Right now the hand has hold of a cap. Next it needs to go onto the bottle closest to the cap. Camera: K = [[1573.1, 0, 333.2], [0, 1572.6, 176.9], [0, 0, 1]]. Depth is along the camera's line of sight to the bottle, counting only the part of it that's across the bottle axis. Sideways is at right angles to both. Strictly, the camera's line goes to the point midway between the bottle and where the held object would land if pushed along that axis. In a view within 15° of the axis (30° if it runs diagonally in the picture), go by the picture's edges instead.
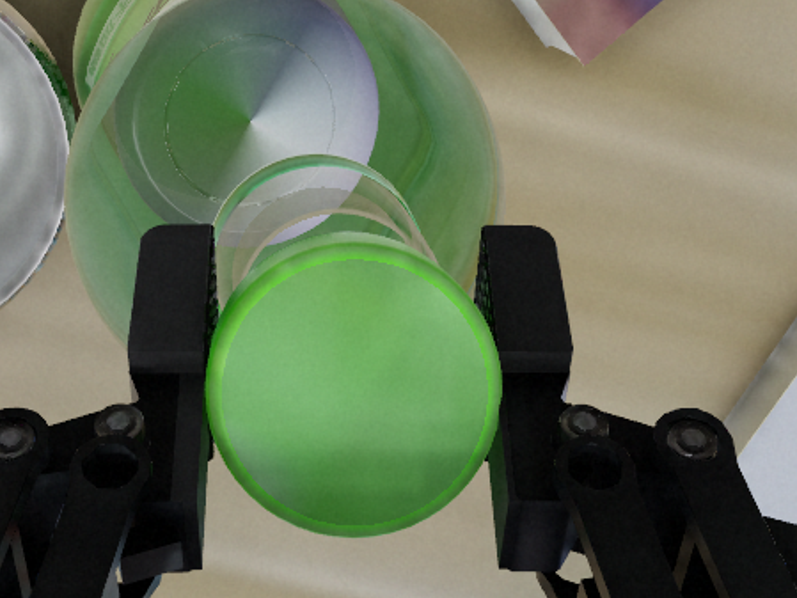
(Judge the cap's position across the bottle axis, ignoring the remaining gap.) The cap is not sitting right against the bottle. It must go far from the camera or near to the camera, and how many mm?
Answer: Near to the camera, by 5.3 mm.
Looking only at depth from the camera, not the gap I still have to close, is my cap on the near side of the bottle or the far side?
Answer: It's on the far side.
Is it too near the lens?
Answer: No
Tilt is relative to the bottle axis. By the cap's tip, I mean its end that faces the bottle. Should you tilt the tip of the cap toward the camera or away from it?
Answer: toward
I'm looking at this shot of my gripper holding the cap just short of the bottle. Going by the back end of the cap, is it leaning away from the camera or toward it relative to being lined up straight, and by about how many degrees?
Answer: Toward the camera, 13°
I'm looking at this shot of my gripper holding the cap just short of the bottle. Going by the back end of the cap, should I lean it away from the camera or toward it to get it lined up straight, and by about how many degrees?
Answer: Away from the camera, 13°
